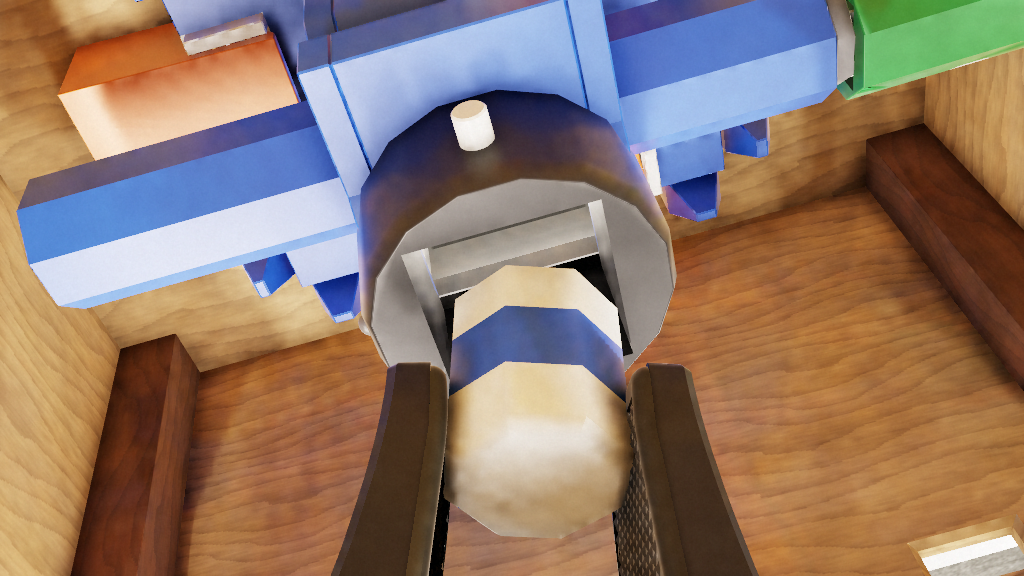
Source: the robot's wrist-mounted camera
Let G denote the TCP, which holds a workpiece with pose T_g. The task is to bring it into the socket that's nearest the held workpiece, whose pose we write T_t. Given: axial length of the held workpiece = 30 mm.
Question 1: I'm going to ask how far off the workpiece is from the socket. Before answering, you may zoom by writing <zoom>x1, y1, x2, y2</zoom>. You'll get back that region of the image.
<zoom>290, 36, 830, 576</zoom>
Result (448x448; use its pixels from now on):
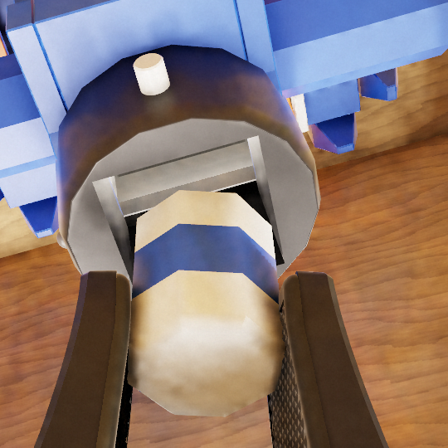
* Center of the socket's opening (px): [194, 225]
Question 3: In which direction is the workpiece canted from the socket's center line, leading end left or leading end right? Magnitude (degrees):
8.7° right
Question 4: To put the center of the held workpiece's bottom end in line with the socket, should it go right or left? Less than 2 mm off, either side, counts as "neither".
neither
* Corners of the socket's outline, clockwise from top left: [91, 181], [258, 134], [285, 263], [139, 303]
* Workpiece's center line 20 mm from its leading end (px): [204, 324]
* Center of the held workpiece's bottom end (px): [201, 234]
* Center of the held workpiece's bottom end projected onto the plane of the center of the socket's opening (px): [197, 217]
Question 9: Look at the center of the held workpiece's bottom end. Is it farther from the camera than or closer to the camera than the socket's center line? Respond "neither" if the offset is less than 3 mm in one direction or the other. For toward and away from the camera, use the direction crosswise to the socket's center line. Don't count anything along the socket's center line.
neither
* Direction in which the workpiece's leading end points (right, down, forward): [0.00, -0.64, 0.76]
